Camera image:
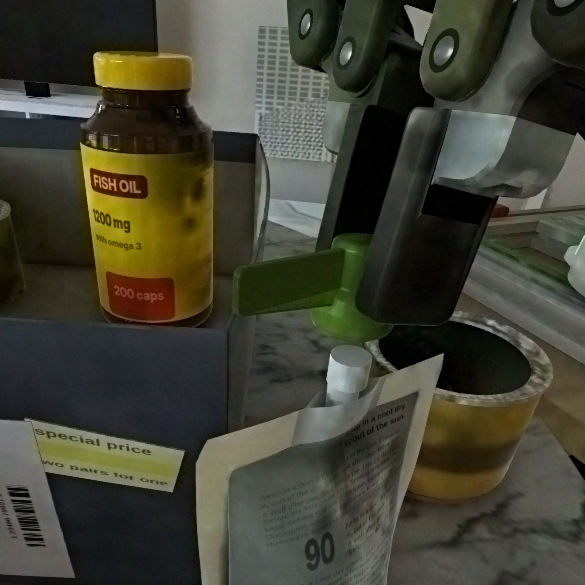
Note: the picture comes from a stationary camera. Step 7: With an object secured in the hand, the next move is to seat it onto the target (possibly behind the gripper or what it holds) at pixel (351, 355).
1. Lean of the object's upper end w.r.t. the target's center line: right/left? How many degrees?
Left, 1°

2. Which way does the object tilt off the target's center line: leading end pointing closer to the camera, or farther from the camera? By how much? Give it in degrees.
Closer, 5°

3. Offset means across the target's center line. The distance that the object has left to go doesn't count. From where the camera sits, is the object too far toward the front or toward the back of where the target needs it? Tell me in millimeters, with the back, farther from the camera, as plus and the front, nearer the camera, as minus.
-1.8 mm

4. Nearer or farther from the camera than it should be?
nearer

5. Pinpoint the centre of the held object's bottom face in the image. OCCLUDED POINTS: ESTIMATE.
(350, 330)

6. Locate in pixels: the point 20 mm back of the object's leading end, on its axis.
(364, 241)

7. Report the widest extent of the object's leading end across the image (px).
77 px

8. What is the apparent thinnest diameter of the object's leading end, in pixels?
30 px

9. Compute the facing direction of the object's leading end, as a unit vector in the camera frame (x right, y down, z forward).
[-0.05, 0.87, 0.49]

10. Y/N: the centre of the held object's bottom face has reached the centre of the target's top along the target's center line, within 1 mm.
No

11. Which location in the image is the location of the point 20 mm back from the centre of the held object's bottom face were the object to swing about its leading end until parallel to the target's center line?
(365, 243)

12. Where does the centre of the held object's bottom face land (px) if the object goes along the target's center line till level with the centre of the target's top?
(345, 358)
